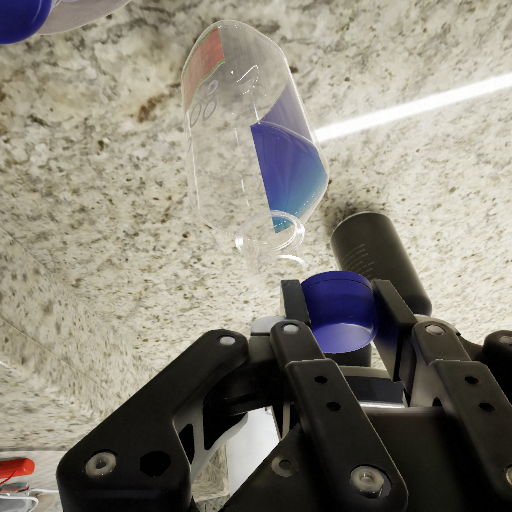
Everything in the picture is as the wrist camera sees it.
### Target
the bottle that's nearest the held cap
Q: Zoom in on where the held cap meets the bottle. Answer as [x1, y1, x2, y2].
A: [190, 130, 460, 400]
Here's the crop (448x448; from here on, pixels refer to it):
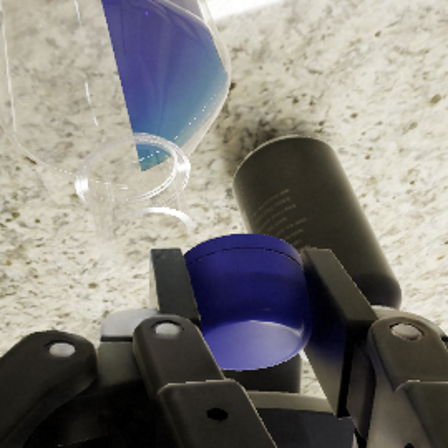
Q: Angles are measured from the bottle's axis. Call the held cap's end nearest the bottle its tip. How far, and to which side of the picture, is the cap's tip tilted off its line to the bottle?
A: 8° to the right
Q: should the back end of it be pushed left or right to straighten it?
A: right
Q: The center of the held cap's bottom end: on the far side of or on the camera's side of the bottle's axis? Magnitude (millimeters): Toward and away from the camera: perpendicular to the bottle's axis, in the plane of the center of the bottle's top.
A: camera's side, 2.7 mm
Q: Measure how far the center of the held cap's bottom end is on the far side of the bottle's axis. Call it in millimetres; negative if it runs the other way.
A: -2.7
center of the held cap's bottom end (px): x=237, y=270
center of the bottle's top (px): x=146, y=238
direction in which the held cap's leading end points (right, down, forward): [0.00, -0.78, 0.63]
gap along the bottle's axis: 17.6 mm
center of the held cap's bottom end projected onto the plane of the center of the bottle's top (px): x=219, y=213
